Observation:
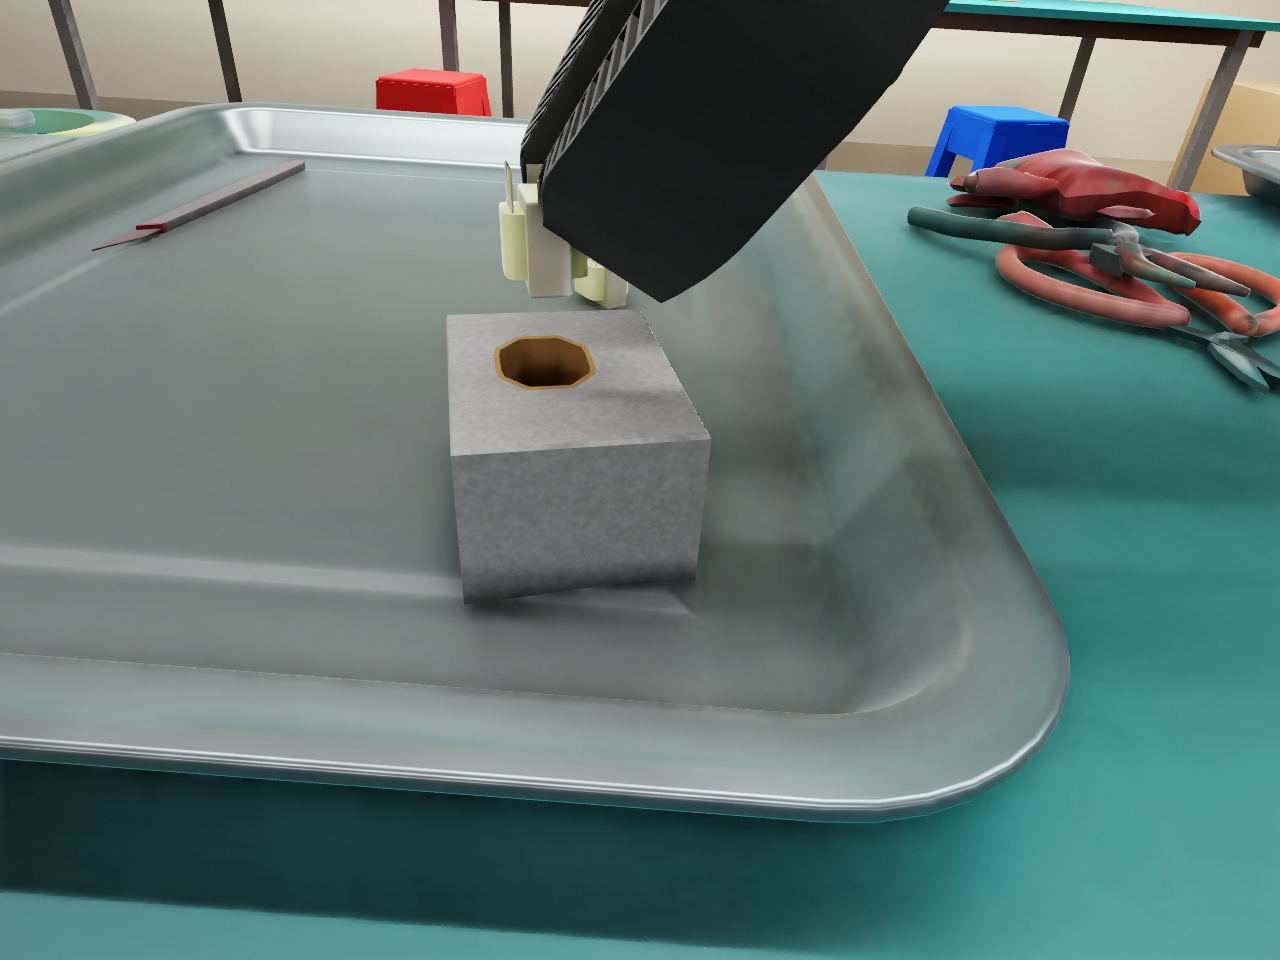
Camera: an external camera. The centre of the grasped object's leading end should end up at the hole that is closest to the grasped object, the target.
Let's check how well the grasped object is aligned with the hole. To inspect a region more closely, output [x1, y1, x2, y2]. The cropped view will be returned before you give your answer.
[380, 130, 720, 470]
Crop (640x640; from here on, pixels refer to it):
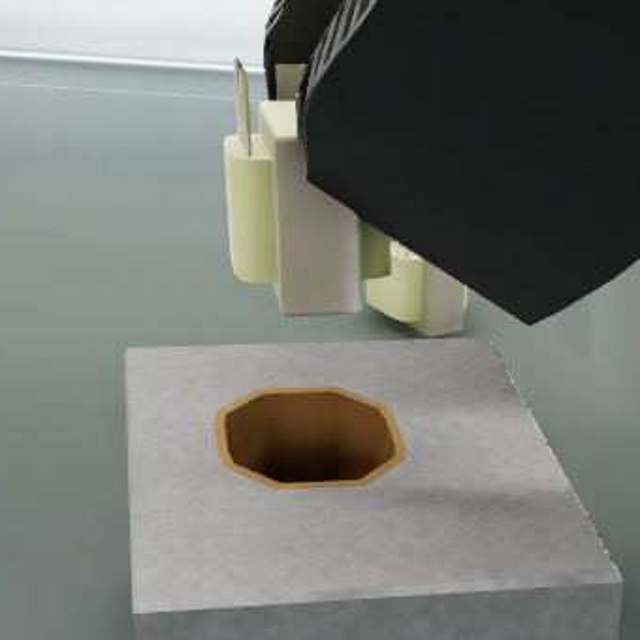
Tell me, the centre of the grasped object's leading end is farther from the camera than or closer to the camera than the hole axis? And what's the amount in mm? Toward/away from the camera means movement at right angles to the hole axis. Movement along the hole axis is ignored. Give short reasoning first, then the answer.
Bottom at [311, 290], hole at [308, 434]
Gap along the axis ≈ 14.6 mm
Pushed straight in, it lands at [313, 441]
Its miss has a component of 7.0 px closer to the camera
Scale that way ≈ 4.59 px/mm
Offset = 7.0 / 4.59 = 1.5 mm
Answer: 1.5 mm closer
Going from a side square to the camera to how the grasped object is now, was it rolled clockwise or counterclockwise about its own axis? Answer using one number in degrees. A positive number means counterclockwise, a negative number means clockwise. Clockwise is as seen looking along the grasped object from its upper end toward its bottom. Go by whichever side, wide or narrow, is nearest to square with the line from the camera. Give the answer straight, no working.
6
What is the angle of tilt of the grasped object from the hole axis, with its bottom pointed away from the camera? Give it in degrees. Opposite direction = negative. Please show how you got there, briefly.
Bottom at [311, 290]
10 mm back along its center line: [306, 173]
If it were straight, that would be at [309, 175]
The difference has a component of 2.9 px farther from the camera
At about 3.38 px/mm, that's 2.9 / 3.38 = 0.9 mm
Its upper end leans asin(0.9 / 10) = 5° that way, so its bottom points closer to the camera
Answer: -5
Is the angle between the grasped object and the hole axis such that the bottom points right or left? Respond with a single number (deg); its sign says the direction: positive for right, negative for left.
1
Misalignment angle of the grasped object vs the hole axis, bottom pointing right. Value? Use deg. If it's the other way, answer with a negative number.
1
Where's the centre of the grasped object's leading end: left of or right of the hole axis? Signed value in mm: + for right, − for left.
0.4
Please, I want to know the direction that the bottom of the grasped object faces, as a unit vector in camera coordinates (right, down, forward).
[-0.02, 0.88, 0.48]
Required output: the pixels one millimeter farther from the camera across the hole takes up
4.5
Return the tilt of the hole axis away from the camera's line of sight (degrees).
65
